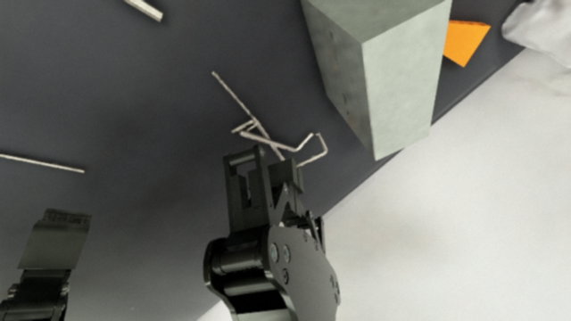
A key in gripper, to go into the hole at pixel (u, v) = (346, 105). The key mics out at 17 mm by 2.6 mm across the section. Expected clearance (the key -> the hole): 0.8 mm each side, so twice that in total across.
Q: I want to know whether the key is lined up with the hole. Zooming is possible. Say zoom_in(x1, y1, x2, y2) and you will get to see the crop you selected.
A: zoom_in(240, 70, 390, 220)
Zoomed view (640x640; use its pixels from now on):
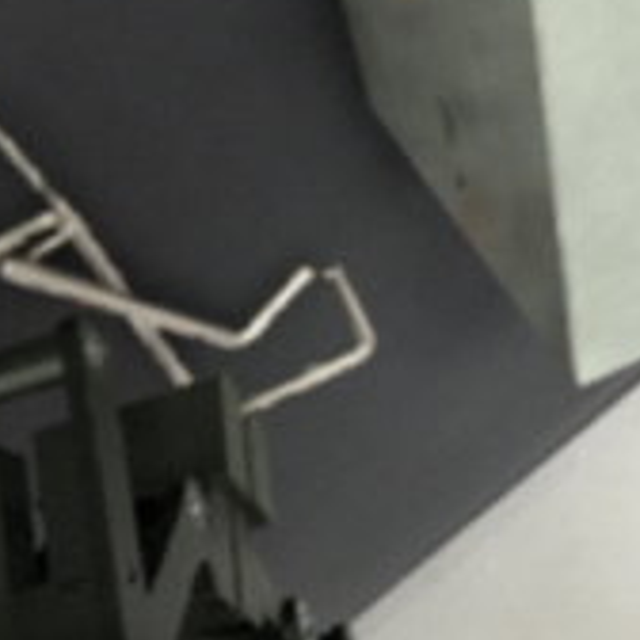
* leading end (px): x=359, y=306
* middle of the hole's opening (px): x=453, y=147
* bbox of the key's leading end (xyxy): [336, 259, 380, 348]
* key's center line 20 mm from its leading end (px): x=227, y=370
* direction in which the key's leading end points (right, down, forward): [0.88, -0.43, -0.18]
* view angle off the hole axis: 77°
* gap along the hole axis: 24 mm
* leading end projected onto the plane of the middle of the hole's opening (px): x=526, y=225
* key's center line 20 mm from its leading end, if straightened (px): x=226, y=370
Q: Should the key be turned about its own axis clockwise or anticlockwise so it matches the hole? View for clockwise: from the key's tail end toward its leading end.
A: clockwise
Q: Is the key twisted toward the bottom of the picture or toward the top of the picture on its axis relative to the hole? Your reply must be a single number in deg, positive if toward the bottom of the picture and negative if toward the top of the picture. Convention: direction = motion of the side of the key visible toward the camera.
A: -9
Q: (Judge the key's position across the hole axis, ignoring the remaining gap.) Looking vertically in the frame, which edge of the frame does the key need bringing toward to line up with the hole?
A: The top edge
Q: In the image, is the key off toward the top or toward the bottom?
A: Bottom
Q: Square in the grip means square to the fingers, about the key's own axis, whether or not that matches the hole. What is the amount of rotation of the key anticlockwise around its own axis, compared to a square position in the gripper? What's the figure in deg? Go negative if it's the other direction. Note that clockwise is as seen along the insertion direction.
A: 8
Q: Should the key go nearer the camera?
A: No
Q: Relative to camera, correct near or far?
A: Far
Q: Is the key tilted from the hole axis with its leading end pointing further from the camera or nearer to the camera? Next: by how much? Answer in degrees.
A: 5° nearer
